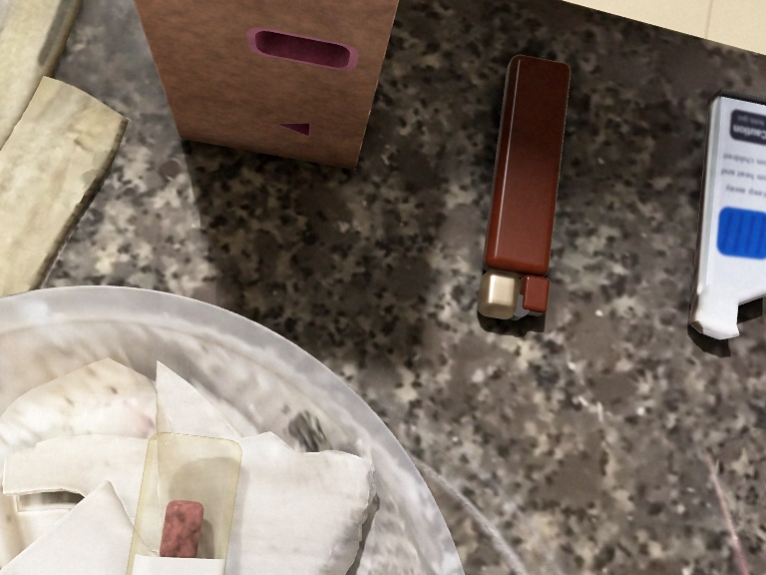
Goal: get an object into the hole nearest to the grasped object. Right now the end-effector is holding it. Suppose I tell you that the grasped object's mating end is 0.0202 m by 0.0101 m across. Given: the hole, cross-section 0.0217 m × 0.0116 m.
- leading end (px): [197, 435]
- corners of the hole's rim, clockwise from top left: [254, 28], [351, 47], [347, 69], [256, 52]
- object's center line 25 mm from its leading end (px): [179, 552]
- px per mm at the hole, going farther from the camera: 2.0
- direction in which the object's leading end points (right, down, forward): [0.12, -0.98, 0.18]
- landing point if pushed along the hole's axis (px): [267, 67]
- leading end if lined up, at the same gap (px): [231, 441]
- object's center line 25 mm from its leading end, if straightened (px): [175, 552]
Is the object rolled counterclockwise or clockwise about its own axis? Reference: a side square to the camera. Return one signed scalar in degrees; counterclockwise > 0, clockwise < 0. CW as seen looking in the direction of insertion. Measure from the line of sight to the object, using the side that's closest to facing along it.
-20
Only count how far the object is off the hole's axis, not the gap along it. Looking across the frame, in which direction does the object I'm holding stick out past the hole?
To the left.
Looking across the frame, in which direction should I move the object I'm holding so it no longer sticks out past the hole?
To the right.
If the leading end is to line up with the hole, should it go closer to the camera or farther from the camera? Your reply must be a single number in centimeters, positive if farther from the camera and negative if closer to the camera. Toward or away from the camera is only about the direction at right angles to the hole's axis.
-1.33
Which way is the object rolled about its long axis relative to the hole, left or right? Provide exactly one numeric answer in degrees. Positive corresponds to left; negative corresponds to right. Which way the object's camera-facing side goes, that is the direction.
-26
